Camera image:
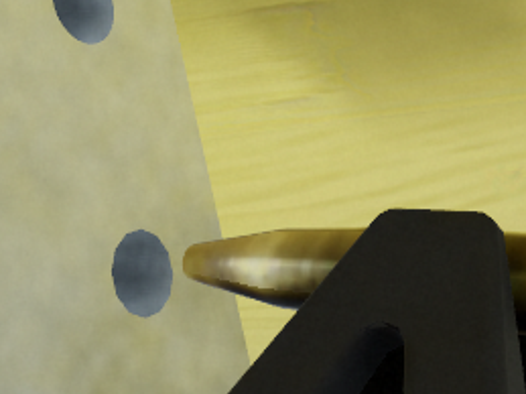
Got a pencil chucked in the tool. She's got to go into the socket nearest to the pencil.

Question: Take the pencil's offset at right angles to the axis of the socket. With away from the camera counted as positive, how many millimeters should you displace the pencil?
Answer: 3.9 mm
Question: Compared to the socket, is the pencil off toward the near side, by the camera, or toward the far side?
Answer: Toward the near side, 3.9 mm.
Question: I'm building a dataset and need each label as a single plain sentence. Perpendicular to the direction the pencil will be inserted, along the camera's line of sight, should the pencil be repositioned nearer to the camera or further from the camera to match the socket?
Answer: It should be repositioned further from the camera.
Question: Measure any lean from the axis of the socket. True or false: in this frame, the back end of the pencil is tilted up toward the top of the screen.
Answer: False
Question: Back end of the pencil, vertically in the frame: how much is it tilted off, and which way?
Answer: 9°, down
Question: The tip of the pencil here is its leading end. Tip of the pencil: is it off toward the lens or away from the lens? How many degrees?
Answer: Away from the lens, 5°
